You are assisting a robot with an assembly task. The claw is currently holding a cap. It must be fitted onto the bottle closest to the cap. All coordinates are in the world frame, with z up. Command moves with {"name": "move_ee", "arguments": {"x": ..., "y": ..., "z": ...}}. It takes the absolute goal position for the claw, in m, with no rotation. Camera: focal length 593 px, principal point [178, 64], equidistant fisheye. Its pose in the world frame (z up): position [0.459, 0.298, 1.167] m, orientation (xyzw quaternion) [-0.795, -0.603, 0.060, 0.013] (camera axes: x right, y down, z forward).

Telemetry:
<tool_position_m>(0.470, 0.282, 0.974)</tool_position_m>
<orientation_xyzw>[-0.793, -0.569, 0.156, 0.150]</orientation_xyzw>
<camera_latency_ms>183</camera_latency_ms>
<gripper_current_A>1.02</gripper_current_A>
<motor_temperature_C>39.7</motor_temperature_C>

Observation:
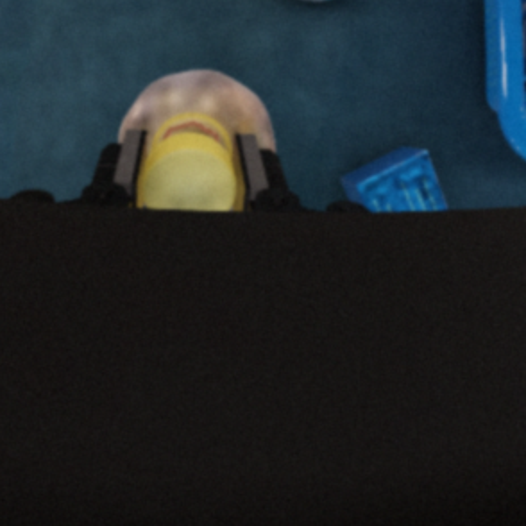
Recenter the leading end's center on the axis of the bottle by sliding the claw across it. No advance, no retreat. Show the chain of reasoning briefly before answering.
Now at (0.470, 0.282, 0.974)
Move by (-0.005, 0.001, 0.000)
x: 0.470 - 0.005 = 0.465
y: 0.282 + 0.001 = 0.283
z: 0.974 + 0.000 = 0.974
Final answer: {"name": "move_ee", "arguments": {"x": 0.465, "y": 0.283, "z": 0.974}}

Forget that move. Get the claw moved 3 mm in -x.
{"name": "move_ee", "arguments": {"x": 0.467, "y": 0.282, "z": 0.974}}
